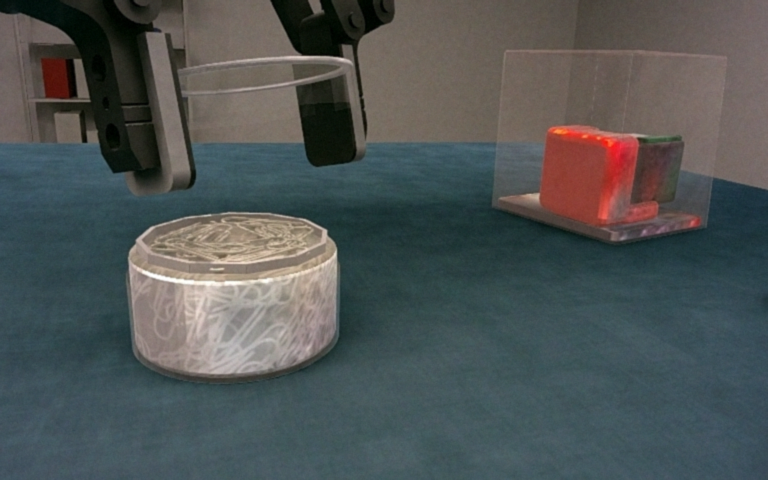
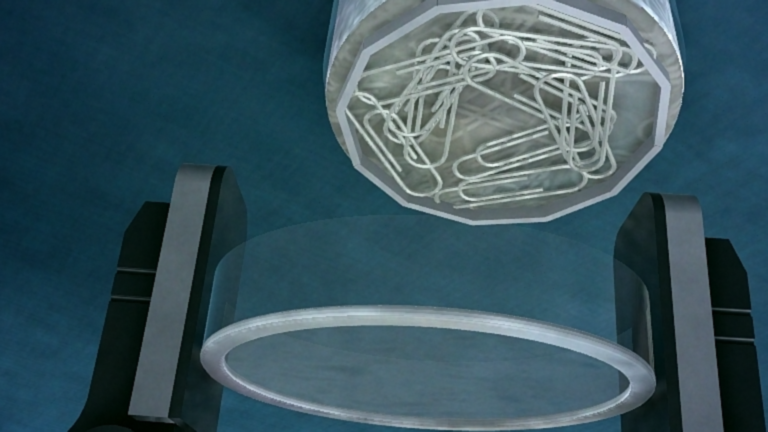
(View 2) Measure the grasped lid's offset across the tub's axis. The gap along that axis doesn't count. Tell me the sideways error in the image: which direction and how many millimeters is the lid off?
Left, 10.6 mm

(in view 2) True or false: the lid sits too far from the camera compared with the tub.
True

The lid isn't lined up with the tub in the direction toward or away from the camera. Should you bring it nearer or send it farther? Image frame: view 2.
Nearer

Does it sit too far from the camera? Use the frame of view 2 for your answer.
Yes.

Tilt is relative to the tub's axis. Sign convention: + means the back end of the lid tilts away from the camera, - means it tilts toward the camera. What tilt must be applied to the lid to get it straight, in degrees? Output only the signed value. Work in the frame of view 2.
-12
